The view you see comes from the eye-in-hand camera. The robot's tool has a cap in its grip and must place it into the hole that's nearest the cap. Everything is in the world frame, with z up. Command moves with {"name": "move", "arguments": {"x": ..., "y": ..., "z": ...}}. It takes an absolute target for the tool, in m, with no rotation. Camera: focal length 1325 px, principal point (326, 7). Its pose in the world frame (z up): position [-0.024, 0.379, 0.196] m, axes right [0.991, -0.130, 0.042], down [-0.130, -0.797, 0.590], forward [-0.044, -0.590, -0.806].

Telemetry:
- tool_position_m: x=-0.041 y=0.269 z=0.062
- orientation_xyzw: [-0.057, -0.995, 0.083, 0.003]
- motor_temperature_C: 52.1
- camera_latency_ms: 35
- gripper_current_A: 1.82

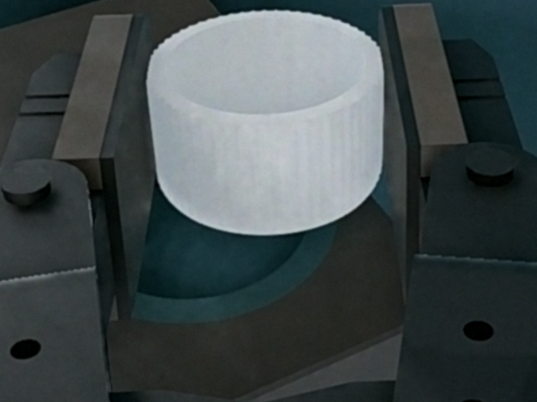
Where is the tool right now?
x=-0.041 y=0.269 z=0.062
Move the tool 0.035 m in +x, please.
{"name": "move", "arguments": {"x": -0.006, "y": 0.269, "z": 0.062}}
